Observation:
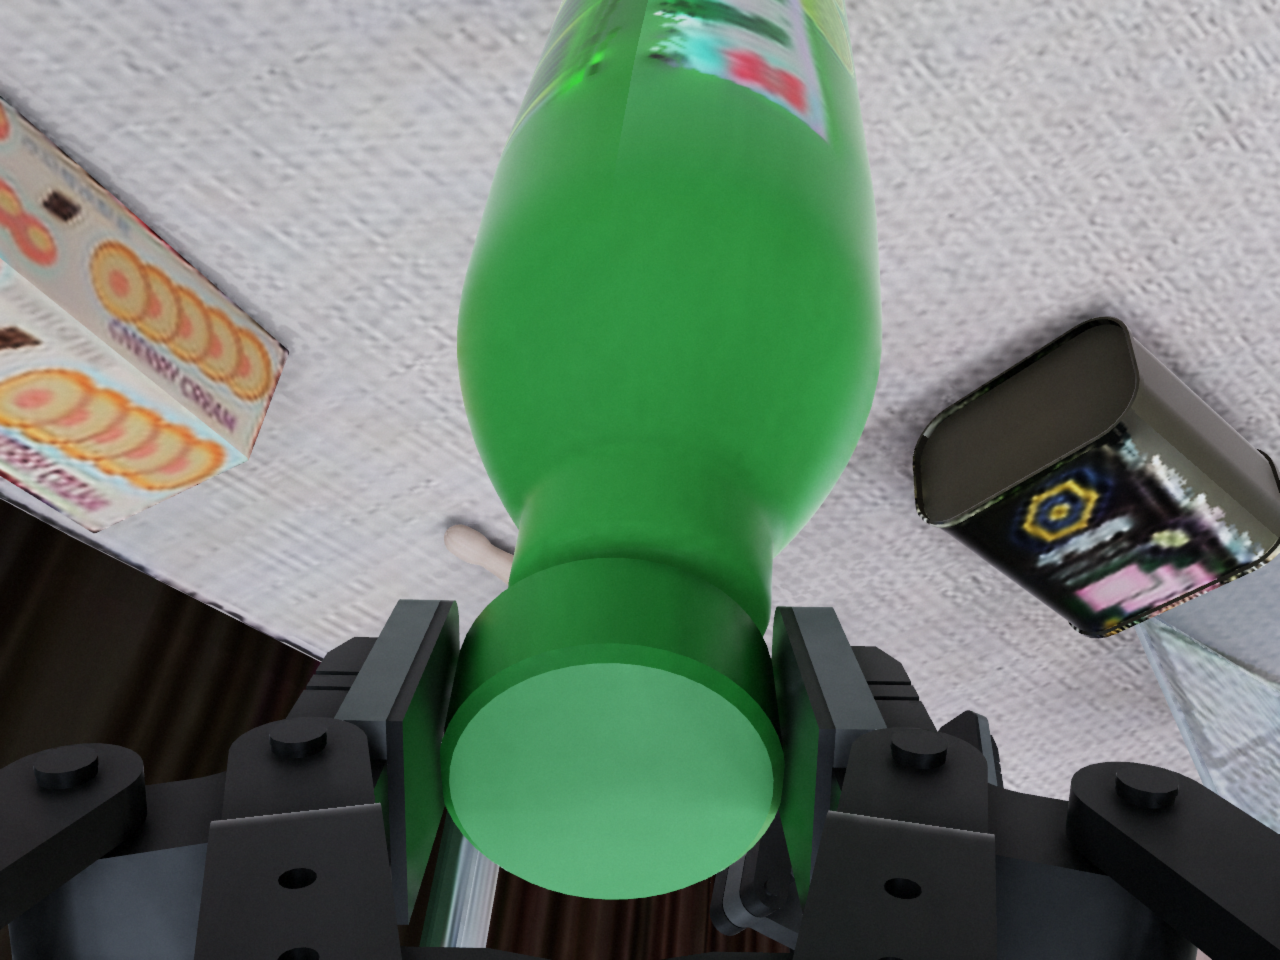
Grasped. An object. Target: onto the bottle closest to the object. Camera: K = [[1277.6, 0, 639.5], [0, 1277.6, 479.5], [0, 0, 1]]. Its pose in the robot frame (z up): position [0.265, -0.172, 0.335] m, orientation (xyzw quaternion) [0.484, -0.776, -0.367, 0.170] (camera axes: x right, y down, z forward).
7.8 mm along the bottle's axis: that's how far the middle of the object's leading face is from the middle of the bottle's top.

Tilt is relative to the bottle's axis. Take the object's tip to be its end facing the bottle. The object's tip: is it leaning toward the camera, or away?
away

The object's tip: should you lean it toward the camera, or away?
toward

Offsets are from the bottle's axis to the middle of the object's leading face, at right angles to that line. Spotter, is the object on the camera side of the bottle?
No

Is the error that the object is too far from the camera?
Yes

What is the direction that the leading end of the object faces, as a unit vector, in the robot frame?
[-0.21, 0.20, -0.96]

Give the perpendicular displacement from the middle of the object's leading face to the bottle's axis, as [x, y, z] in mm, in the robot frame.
[2.6, -3.8, 0.0]

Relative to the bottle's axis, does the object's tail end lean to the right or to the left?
Right

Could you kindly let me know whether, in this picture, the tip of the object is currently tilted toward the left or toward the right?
The tip is tilted toward the left.

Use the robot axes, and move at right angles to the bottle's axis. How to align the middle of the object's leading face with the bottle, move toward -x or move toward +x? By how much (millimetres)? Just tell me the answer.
+x, 2.6 mm

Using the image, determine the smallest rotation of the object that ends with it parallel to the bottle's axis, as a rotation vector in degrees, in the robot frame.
[-12, -12, 0]

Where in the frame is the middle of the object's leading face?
(614, 688)

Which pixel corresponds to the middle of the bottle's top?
(637, 619)

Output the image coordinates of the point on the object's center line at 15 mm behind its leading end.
(611, 773)

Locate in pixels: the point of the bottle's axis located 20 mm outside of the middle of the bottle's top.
(621, 757)

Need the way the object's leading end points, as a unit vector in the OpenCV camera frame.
[0.01, -0.52, 0.85]

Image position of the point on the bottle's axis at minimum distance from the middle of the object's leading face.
(631, 671)

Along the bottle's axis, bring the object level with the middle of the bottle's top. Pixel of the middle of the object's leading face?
(621, 637)
